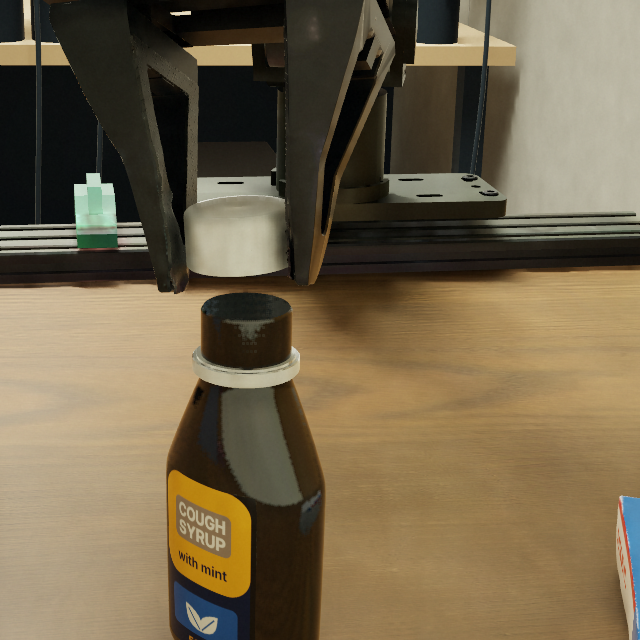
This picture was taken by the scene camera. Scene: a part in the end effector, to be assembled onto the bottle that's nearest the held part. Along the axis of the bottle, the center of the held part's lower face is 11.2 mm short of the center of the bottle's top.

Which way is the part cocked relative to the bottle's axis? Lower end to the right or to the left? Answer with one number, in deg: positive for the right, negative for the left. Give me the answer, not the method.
4
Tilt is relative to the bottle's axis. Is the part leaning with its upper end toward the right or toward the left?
Its upper end is leaning toward the left.
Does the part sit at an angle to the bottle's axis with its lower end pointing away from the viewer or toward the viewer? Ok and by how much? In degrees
Toward, 2°
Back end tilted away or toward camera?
away
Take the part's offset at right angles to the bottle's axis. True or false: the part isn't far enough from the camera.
False
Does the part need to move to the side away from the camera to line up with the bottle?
No
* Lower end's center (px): (242, 261)
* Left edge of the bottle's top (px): (200, 305)
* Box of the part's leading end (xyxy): [186, 247, 297, 277]
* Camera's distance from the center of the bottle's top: 36.7 cm
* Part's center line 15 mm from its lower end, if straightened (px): (242, 208)
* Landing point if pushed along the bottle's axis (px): (241, 300)
